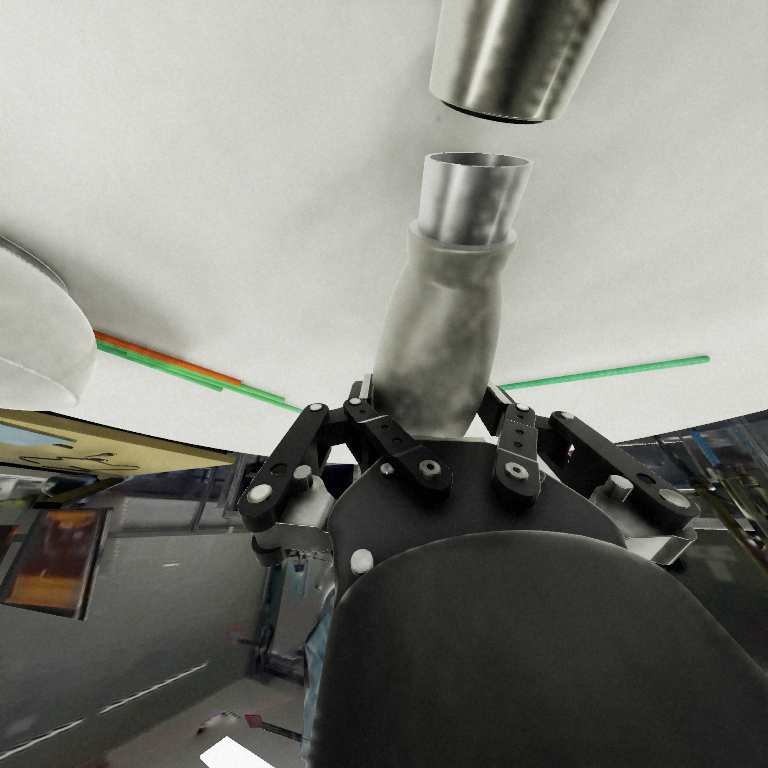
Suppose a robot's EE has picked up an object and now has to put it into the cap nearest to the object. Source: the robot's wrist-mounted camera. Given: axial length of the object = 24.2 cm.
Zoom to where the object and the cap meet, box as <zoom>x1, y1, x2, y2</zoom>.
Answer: <zoom>280, 30, 690, 440</zoom>
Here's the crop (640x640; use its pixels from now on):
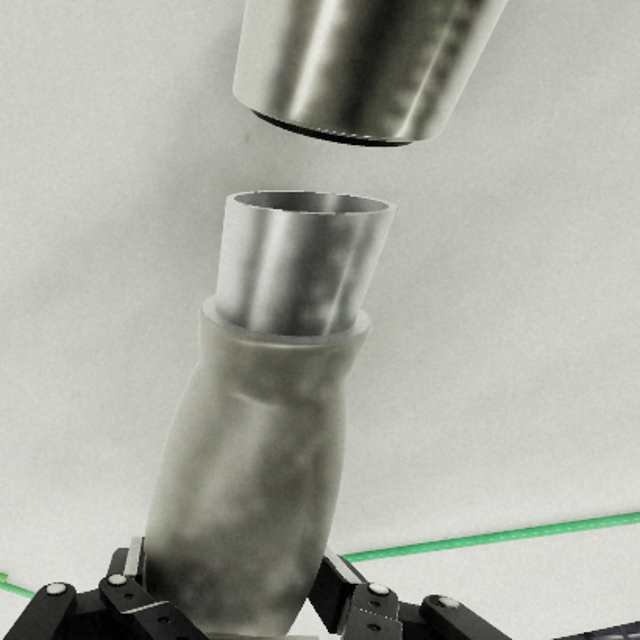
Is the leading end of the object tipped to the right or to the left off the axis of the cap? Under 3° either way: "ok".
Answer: Left
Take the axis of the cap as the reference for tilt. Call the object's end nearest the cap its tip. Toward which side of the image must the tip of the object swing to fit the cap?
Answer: Right
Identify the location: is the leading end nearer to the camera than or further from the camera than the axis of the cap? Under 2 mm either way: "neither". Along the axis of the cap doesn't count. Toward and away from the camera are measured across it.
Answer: Nearer
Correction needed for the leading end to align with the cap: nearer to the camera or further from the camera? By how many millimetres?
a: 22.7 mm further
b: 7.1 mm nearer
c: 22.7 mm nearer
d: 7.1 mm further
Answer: a
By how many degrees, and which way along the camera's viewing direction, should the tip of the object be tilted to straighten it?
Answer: 9° toward the camera
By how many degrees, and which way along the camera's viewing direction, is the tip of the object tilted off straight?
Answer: 9° away from the camera
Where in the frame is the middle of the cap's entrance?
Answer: [332, 119]
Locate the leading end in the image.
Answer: [309, 200]
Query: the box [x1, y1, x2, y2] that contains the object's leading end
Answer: [226, 190, 397, 214]
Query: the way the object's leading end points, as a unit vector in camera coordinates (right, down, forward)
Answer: [0.01, -0.65, -0.76]
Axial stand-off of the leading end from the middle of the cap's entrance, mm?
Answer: 7.0 mm
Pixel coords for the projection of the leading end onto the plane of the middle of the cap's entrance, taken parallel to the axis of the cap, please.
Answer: [325, 148]
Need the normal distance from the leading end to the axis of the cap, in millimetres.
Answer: 22.7 mm
